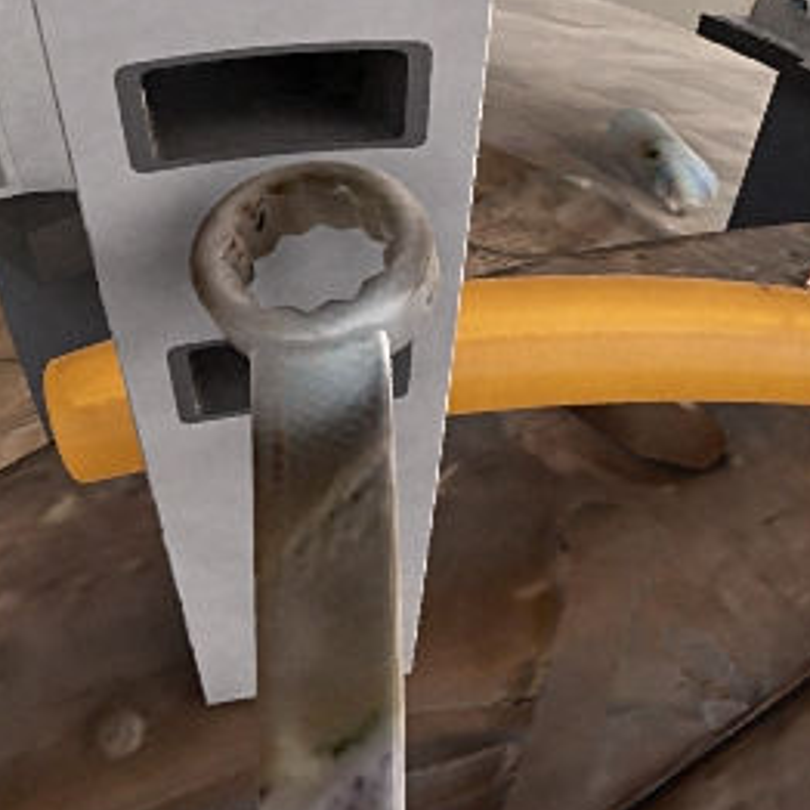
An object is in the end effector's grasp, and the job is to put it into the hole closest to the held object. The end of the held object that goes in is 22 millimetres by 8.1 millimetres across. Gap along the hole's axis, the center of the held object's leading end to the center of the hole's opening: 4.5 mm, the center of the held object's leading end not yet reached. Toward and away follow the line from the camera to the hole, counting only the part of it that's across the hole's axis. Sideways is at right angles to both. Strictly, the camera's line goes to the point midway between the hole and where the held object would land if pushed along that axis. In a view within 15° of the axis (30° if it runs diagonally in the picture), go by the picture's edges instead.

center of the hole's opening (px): (277, 101)
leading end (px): (310, 181)
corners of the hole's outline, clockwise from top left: (138, 71), (408, 49), (404, 140), (153, 163)
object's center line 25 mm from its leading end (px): (311, 389)
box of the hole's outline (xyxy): [138, 49, 408, 163]
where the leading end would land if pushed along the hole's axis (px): (303, 166)
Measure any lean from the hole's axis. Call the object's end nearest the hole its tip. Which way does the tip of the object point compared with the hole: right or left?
Right
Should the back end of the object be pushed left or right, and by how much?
Right, 18°
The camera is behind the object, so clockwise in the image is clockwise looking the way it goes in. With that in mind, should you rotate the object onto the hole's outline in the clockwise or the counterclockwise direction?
Rotate it in the clockwise direction.
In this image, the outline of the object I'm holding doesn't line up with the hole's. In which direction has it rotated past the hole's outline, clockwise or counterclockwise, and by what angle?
Counterclockwise, 15°.
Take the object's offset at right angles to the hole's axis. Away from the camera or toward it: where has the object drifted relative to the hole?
Away from it
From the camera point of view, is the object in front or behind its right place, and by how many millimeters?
Behind, 8.2 mm
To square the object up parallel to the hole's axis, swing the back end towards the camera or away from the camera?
towards
